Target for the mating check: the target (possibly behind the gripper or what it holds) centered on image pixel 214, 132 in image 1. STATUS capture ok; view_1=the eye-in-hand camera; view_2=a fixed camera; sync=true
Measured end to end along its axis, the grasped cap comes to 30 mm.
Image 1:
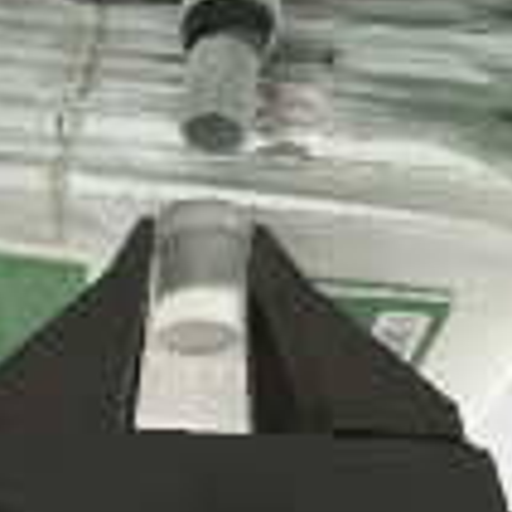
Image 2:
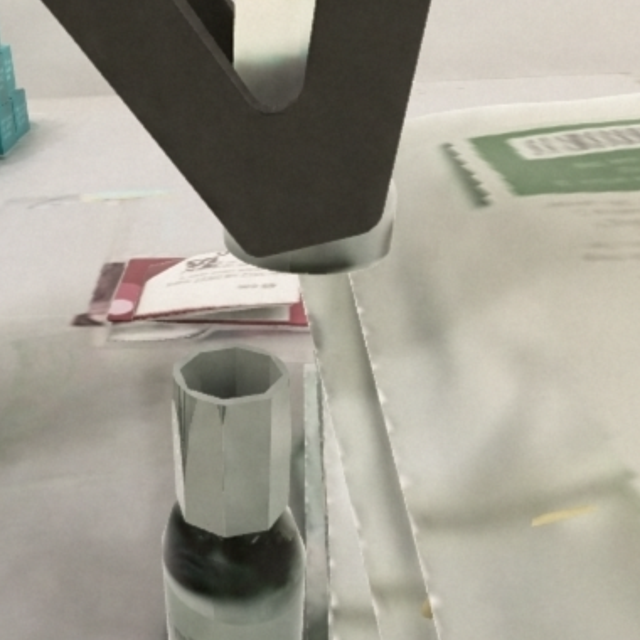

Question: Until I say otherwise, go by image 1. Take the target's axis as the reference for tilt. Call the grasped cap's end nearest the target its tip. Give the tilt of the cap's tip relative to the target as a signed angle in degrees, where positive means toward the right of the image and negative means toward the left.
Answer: -2°
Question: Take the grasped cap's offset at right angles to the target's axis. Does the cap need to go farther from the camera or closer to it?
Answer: Closer to the camera, by 9.6 mm.
